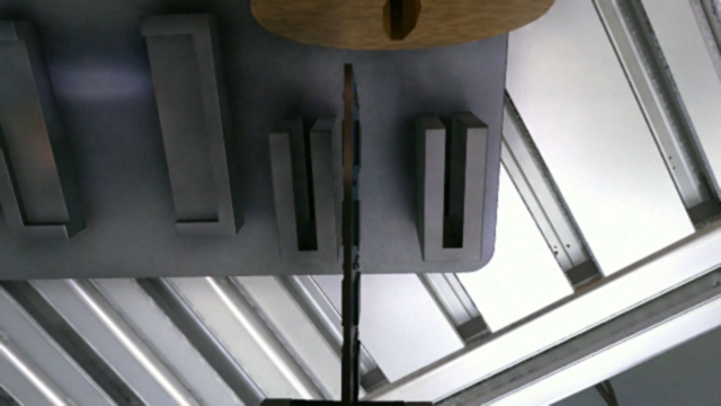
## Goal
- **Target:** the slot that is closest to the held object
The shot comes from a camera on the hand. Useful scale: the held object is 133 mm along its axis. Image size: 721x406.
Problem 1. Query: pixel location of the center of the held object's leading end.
[352, 83]
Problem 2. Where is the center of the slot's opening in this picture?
[400, 18]
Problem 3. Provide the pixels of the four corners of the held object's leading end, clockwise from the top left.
[344, 63], [352, 63], [359, 98], [353, 98]
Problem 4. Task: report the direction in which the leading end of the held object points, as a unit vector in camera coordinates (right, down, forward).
[0.01, -1.00, -0.03]
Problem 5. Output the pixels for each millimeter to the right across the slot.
5.5
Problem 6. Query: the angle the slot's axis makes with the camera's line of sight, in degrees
74.6°
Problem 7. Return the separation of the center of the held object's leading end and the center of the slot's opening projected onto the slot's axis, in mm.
11 mm
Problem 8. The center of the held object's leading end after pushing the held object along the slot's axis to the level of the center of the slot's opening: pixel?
[351, 27]
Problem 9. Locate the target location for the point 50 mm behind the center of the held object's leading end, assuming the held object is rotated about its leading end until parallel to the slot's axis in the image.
[358, 330]
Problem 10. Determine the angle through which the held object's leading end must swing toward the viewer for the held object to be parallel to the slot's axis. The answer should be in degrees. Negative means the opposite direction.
4.0
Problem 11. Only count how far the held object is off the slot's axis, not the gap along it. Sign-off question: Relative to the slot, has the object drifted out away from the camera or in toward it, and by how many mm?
Out away from the camera, 6 mm
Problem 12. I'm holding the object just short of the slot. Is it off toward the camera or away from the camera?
It's off away from the camera.
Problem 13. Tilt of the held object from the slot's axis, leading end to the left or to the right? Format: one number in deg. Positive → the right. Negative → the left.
1.4
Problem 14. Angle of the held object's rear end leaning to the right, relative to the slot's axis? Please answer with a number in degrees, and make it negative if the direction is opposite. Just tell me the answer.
-1.4
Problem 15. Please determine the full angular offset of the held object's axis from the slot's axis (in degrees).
4.2°
